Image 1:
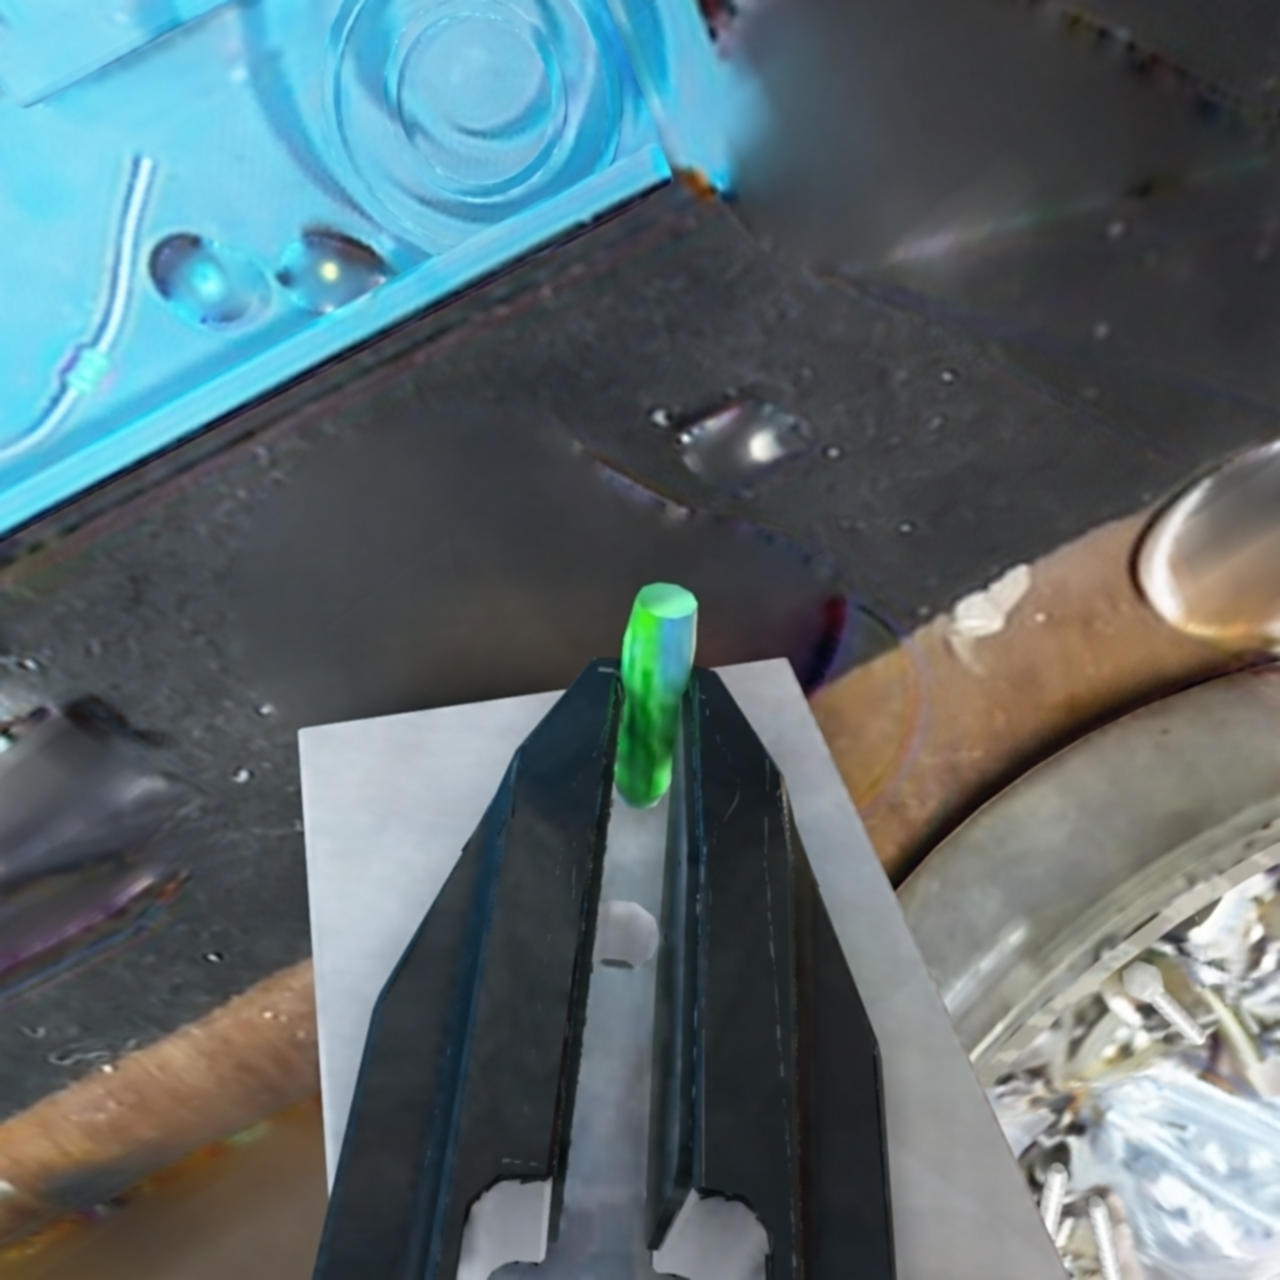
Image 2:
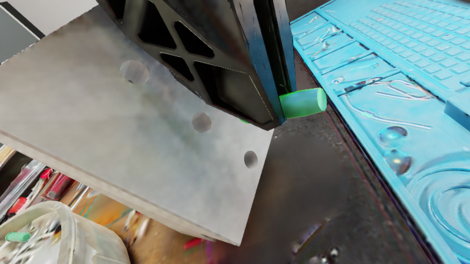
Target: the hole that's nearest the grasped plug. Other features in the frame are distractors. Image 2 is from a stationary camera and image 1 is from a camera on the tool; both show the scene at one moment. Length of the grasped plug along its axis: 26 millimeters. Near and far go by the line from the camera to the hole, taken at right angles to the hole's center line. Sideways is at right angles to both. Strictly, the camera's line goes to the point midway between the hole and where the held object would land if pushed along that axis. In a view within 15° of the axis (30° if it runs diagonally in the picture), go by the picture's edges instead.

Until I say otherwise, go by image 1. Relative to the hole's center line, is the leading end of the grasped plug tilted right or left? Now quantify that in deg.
2 deg left

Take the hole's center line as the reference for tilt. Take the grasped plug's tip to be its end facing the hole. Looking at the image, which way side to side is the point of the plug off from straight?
Left

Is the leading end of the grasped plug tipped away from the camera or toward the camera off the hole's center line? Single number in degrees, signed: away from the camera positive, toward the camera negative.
-10

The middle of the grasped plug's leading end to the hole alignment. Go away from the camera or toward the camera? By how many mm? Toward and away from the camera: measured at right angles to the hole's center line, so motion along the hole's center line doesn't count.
4.9 mm toward

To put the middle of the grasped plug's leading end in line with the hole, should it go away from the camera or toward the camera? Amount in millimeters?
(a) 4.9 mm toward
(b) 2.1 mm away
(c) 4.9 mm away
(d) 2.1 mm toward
a
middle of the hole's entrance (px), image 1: (620, 933)
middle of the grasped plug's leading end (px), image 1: (638, 793)
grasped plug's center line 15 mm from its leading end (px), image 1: (656, 690)
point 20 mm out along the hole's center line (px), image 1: (632, 846)
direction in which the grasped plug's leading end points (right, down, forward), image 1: [-0.12, 0.79, 0.60]
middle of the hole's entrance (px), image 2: (202, 122)
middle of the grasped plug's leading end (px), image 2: (243, 115)
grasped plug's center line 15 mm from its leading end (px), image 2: (281, 108)
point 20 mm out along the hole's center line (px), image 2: (230, 106)
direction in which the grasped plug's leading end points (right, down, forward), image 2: [-0.69, 0.08, 0.72]
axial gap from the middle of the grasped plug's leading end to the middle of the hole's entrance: 23.0 mm
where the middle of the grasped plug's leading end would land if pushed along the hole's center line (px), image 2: (208, 131)
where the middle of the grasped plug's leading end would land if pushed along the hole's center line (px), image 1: (624, 898)
